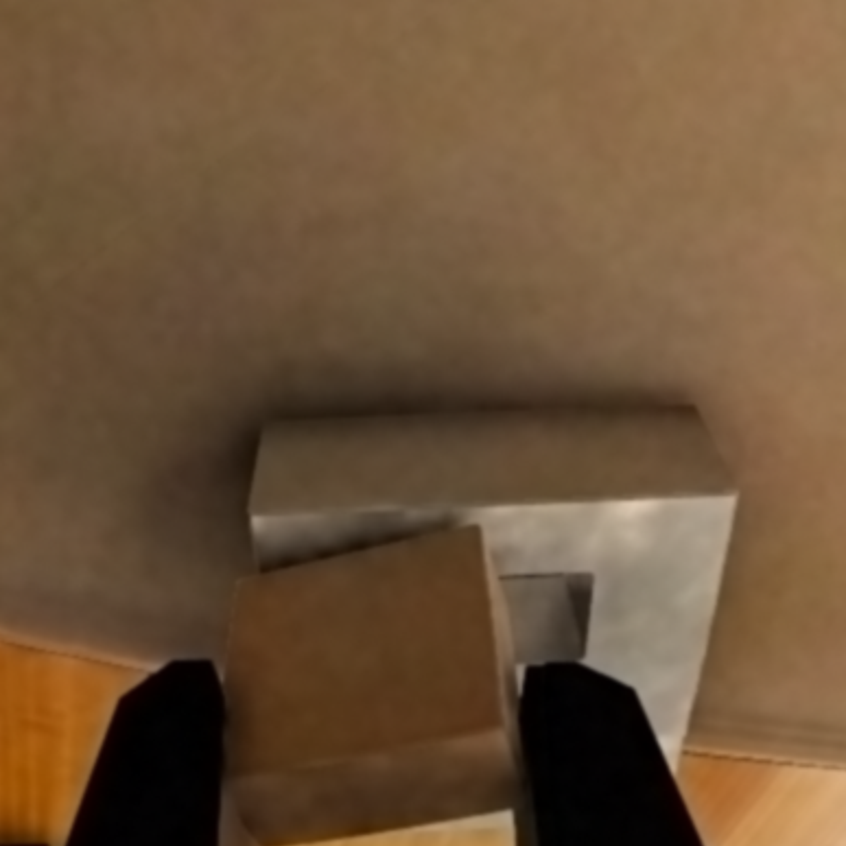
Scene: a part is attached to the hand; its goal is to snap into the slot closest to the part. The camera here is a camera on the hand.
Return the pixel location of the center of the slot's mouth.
(469, 624)

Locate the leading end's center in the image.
(373, 591)

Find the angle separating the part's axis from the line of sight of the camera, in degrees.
45

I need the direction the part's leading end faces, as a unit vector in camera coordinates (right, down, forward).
[0.00, -0.64, 0.77]

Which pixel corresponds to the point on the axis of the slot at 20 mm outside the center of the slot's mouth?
(482, 746)

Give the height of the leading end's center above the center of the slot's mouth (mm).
1.8

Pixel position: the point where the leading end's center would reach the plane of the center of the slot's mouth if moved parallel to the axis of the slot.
(373, 581)

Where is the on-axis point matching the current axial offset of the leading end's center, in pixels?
(470, 634)

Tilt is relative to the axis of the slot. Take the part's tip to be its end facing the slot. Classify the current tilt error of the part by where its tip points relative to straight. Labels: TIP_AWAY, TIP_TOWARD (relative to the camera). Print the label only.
TIP_TOWARD

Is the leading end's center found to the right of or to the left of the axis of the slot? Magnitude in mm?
11.4 mm left

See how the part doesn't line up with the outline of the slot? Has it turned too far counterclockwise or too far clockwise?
counterclockwise

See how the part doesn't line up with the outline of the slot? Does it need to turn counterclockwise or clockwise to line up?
clockwise

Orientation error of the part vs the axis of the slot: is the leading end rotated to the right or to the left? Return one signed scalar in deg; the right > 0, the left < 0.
1

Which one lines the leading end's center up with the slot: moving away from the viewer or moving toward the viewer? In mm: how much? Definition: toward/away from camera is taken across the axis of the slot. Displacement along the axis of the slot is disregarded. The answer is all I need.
7.9 mm away

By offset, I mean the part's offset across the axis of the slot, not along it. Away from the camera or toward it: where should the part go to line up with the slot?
Away from it

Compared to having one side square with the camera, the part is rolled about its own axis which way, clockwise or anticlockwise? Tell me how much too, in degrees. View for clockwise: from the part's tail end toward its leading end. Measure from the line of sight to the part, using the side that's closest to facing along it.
18 degrees anticlockwise

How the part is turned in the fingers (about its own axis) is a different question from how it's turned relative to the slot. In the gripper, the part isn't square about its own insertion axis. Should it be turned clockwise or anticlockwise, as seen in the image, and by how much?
clockwise, 15°

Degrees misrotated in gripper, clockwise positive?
-15°
